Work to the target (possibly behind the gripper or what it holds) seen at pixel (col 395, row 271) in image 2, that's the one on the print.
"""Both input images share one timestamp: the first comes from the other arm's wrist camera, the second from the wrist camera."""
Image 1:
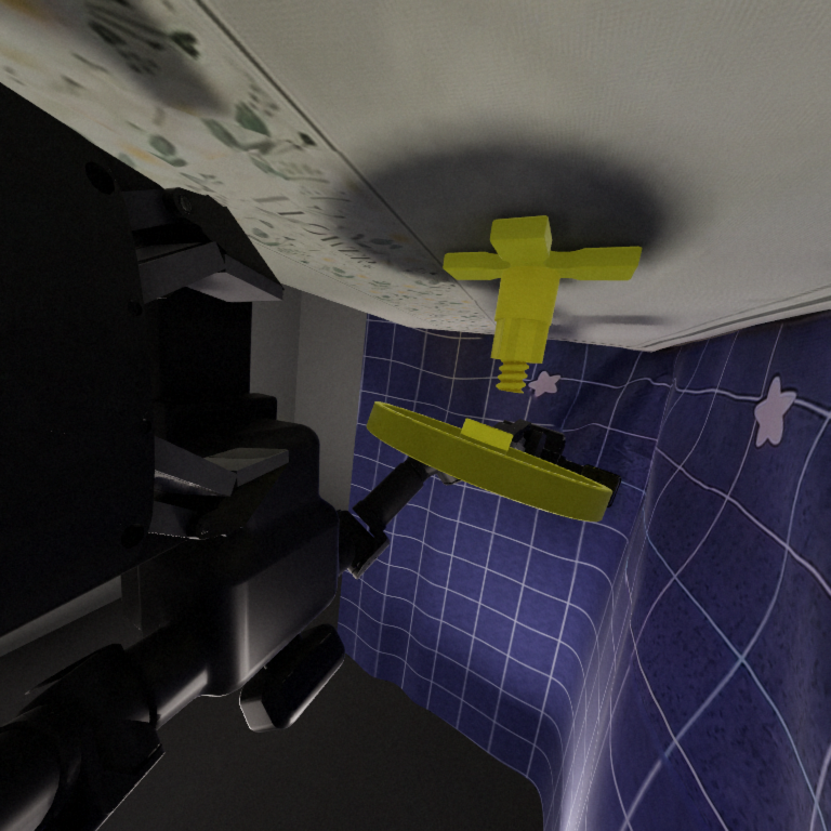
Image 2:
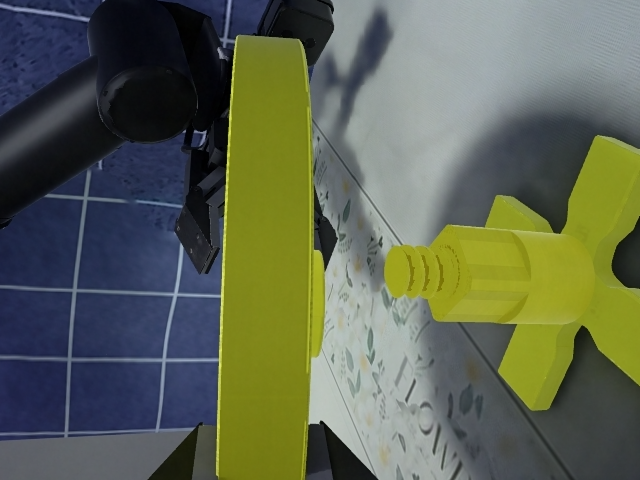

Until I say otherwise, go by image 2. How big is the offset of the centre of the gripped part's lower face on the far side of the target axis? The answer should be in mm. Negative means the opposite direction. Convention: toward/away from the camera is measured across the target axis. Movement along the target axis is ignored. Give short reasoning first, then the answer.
Image 2: leading end at (318,303), target at (395,271)
Image 1: leading end at (489,426), target at (510,391)
Let g be the gap along the axis, d the offset away from image 2's camera, and s the offset downward in image 2
s ≈ 13.8 mm
In image 2 it looks 29.0 mm out along the axis: 0.88 g + 0.48 d - 0.01 s = 29.0
In image 1 it looks -11.9 mm across the axis (right is positive): -0.64 d - 0.77 s = -11.9
Solving: g = 32.0 mm, d = 2.0 mm
Final answer: 2.0

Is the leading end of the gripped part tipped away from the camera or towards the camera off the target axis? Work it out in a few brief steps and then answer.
If it were straight, the gripped part would be seen about 68° from end-on
It's seen about 83° from end-on
Its tail end leans 83 - 68 = 15° away from the camera, so its leading end points towards the camera
Final answer: towards

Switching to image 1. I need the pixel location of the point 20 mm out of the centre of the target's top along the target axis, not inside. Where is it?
(506,415)

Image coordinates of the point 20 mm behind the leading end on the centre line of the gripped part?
(481,448)

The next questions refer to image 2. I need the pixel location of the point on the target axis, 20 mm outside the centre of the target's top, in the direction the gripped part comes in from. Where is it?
(350,269)

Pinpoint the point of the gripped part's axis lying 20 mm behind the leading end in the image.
(266,302)

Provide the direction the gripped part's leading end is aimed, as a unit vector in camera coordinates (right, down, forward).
[0.99, 0.03, 0.12]

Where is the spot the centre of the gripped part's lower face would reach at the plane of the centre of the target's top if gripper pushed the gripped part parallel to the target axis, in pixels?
(391,305)

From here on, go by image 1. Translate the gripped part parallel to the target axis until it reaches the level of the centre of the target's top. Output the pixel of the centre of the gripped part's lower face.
(495,388)

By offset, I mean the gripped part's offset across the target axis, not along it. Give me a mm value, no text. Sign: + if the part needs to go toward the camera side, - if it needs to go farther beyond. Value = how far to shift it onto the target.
7.5

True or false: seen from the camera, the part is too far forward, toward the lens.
False
